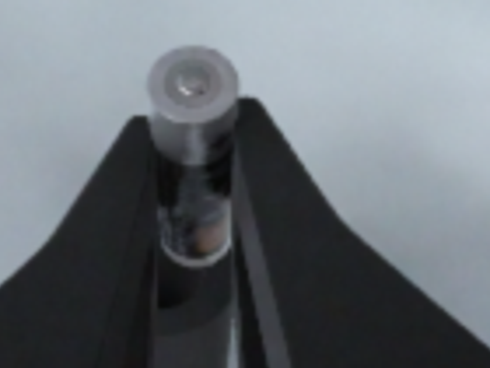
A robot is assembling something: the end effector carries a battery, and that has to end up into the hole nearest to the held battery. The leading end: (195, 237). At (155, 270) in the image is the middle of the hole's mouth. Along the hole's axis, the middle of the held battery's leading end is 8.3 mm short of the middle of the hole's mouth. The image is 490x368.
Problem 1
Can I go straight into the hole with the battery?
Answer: Not yet. Tilt the battery's back end 2° right and 17° away from the camera, pivoting on its leading end. Shift the battery 5.8 mm left. Then slide it straight in.
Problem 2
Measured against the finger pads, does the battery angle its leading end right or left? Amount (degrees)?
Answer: 0°
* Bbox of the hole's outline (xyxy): [107, 234, 204, 309]
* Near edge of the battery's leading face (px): (195, 269)
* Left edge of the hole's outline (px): (107, 267)
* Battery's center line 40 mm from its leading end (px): (193, 98)
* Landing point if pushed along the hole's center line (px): (193, 270)
